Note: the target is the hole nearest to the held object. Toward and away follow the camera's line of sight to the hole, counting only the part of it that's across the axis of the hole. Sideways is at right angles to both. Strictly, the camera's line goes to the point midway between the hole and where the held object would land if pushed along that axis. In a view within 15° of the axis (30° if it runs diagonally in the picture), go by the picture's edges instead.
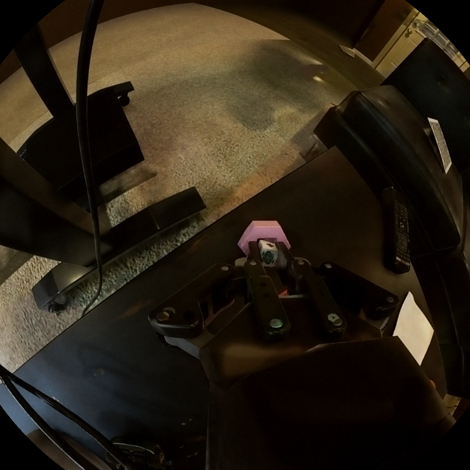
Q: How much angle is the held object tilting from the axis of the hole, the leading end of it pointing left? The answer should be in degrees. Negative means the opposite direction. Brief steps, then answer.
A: Leading end at [265, 249]
10 mm back along its center line: [266, 254]
If it were straight, that would be at [266, 254]
The difference has a component of 0.1 px left
At about 1.19 px/mm, that's 0.1 / 1.19 = 0.1 mm
Its rear end leans asin(0.1 / 10) = 1° that way, so its leading end points right
Answer: -1

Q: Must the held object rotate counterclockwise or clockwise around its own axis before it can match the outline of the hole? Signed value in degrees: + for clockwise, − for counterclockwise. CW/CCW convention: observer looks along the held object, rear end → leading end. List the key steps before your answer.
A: Across its leading end, its midline runs from [256, 246] to [273, 252]
Matched to the hole, that would run from [256, 249] to [273, 249]
So it's rolled about 19° clockwise
Answer: -19

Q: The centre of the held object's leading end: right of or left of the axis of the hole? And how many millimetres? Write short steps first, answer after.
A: Leading end at [265, 249], hole at [266, 247]
Gap along the axis ≈ 2.0 mm
Pushed straight in, it lands at [264, 248]
Its miss has a component of 2.3 px left
Scale that way ≈ 1.11 px/mm
Offset = 2.3 / 1.11 = 2.1 mm
Answer: 2.1 mm left

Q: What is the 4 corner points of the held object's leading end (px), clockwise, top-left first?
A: [260, 238], [276, 244], [269, 259], [253, 254]

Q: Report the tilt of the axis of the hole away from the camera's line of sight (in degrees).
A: 25

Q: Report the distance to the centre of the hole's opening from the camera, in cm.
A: 18.0 cm

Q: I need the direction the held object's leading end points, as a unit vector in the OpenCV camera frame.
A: [-0.01, -0.36, 0.93]

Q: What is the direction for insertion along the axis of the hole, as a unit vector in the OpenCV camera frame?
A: [-0.01, -0.34, 0.94]
